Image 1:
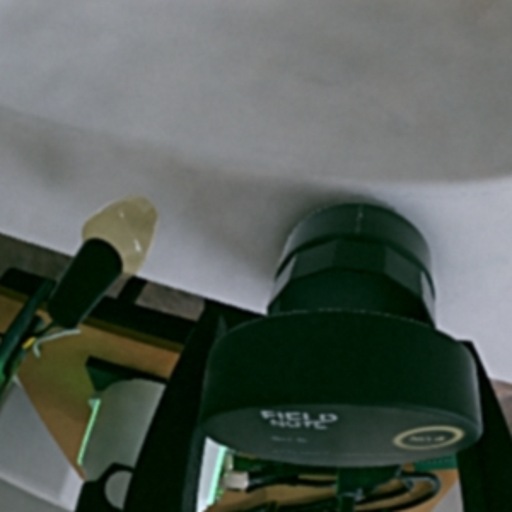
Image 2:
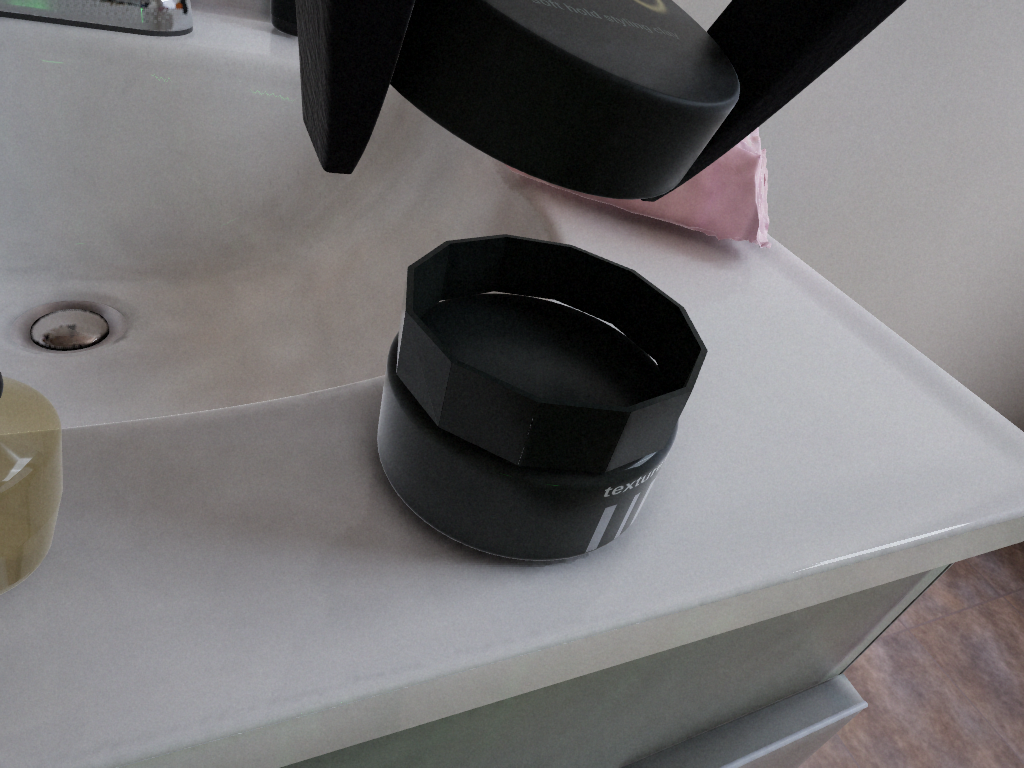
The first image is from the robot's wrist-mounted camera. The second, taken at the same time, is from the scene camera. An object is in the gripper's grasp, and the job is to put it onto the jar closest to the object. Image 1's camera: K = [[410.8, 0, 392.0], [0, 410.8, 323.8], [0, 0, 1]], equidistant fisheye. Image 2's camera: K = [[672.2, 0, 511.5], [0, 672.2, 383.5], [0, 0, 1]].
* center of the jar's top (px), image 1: [349, 334]
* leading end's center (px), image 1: [341, 375]
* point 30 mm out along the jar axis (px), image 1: [341, 400]
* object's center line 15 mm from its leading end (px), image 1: [340, 428]
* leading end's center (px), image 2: [526, 81]
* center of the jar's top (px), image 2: [557, 308]
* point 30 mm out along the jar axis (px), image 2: [599, 173]
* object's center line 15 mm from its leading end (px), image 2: [561, 6]
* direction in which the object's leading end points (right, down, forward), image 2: [-0.42, 0.61, 0.67]
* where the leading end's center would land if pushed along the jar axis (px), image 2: [488, 250]
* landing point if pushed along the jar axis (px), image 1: [352, 285]
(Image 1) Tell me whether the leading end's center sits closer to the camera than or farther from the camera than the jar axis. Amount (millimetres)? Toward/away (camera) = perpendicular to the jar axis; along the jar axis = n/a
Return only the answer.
closer, 25 mm
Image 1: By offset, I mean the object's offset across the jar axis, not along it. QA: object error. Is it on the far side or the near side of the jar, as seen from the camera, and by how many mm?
Near side, 25 mm
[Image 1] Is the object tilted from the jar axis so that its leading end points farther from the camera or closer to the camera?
closer
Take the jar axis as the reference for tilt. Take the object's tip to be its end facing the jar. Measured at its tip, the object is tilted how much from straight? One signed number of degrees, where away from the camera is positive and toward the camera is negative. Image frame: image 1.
-14°
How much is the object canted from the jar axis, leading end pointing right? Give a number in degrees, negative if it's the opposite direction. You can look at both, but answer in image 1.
-5
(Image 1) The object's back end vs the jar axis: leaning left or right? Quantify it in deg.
right, 5°
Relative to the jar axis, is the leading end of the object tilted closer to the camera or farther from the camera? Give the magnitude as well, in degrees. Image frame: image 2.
farther, 7°
